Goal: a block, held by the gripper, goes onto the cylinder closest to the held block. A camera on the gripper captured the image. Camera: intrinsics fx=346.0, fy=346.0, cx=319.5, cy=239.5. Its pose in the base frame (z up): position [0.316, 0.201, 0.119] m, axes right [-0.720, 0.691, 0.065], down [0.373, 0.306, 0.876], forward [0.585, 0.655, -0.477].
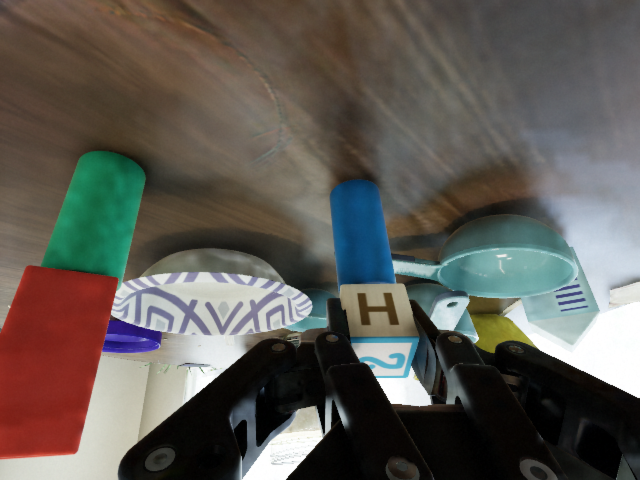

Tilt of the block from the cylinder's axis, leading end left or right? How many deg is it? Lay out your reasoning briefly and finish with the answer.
Leading end at (369, 304)
30 mm back along its center line: (378, 358)
If it were straight, that would be at (378, 368)
The difference has a component of 1.7 px right
At about 2.31 px/mm, that's 1.7 / 2.31 = 0.7 mm
Its tail end leans asin(0.7 / 30) = 1° that way, so its leading end points left
So: Left, 1 deg
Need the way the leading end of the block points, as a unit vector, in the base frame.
[0.24, 0.31, -0.92]
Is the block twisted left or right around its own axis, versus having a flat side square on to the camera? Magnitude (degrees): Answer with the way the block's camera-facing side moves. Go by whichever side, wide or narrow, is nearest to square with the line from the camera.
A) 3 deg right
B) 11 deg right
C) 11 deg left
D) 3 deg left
B
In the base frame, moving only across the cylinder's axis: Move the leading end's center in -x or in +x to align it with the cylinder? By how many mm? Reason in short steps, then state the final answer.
Move right ≈ 0.0 mm, along [-0.83, 0.56, 0.00]
Move away from the camera ≈ 0.1 mm, along [0.56, 0.83, 0.00]
x: 0.0 × -0.83 + 0.1 × 0.56 = 0.1 mm
So: +x, 0.1 mm
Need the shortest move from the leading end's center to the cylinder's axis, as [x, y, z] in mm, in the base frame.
[0.0, 0.1, 0.0]
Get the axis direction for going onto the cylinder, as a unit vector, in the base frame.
[0.00, 0.00, -1.00]
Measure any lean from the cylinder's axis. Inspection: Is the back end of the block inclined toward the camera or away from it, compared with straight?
The back end is inclined 23° toward the camera.
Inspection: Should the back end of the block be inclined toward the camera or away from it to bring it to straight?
The back end should be inclined 23° away from the camera.
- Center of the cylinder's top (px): (367, 292)
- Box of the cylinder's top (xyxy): [339, 281, 397, 301]
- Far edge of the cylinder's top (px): (369, 301)
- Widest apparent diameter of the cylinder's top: 59 px
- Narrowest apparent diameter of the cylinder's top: 19 px
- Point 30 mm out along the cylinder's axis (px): (376, 354)
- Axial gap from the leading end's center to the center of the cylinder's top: 6.2 mm
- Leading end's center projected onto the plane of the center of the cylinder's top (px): (367, 291)
